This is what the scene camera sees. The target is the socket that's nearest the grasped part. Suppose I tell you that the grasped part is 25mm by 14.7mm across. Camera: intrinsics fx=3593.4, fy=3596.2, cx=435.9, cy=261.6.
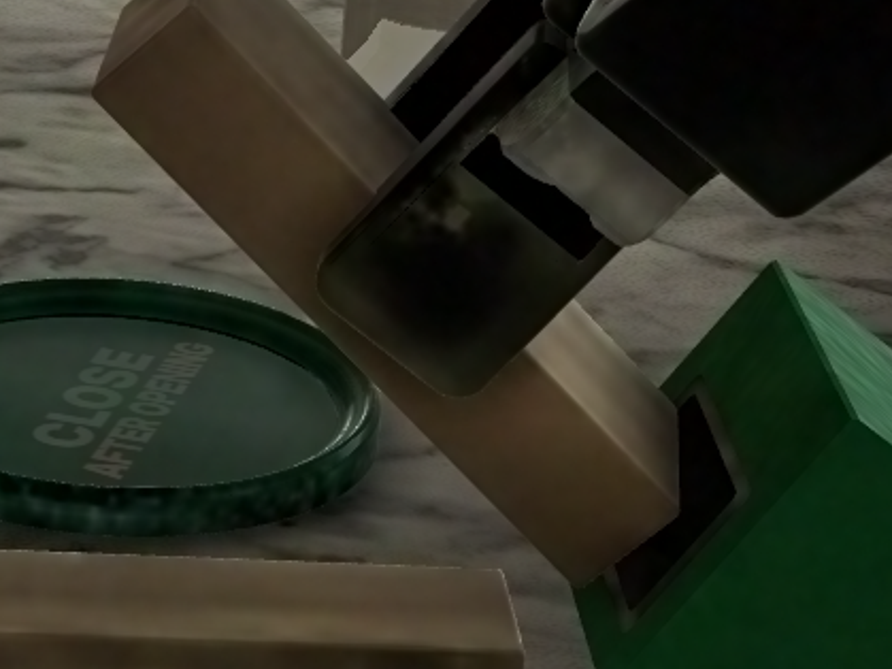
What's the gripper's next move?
Tilt the grasped part's rear end 9° toward the bottom of the picture, pivoting on its leading end. Twist it 8° anticlockwise, as seen from its rear end. Move the grasped part 2 mm toward the top of the picture and 3 mm nearer to the camera. Then push it straight in.
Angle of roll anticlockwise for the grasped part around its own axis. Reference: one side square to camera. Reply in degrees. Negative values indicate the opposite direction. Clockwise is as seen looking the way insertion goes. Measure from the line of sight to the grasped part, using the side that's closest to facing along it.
-19
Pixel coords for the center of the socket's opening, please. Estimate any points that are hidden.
(663, 499)
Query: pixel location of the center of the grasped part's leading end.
(630, 499)
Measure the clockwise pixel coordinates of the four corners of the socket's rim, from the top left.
(694, 391), (737, 494), (629, 613), (594, 504)
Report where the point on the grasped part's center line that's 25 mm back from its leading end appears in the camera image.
(478, 342)
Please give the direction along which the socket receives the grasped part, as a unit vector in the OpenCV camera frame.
[0.77, 0.57, 0.30]
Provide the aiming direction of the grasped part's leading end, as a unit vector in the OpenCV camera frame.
[0.67, 0.69, 0.28]
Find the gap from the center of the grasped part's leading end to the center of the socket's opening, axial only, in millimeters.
2 mm
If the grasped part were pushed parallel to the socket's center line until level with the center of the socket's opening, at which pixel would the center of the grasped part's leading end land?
(643, 509)
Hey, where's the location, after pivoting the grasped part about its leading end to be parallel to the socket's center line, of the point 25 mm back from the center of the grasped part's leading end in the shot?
(455, 370)
